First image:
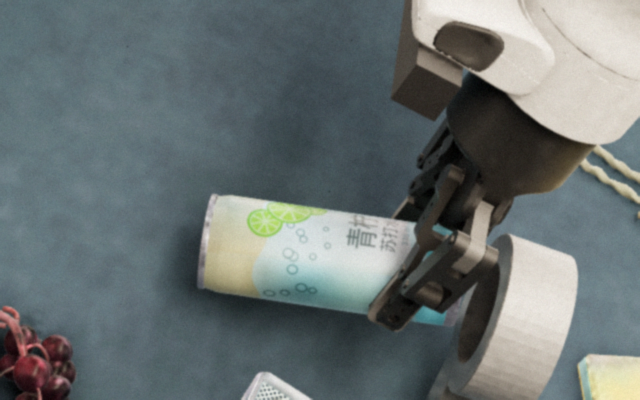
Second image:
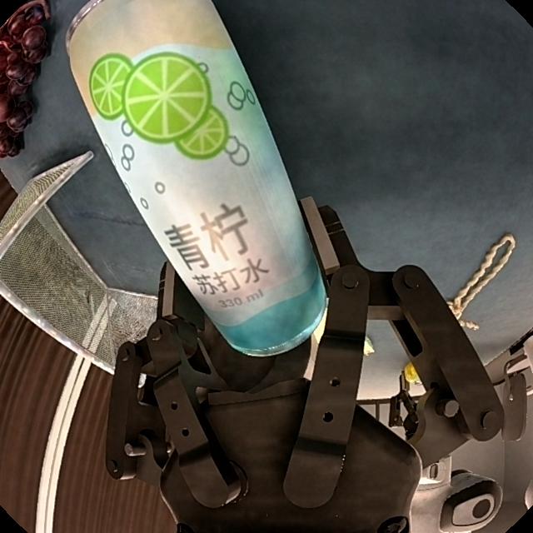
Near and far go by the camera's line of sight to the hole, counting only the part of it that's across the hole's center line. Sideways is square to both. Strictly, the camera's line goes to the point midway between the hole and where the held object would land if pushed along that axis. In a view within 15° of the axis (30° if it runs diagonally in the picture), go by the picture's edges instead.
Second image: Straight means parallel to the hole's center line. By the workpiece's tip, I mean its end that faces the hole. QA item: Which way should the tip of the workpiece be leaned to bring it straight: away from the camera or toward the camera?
The tip should be leaned 12° away from the camera.

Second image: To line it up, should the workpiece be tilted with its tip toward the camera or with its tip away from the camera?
Tilt it 12° with its tip away from the camera.

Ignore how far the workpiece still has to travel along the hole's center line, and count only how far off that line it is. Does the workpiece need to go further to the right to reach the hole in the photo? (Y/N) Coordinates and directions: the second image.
N

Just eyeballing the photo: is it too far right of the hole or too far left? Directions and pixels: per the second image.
It's too far right.

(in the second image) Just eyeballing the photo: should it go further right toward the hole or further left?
It should go further left.
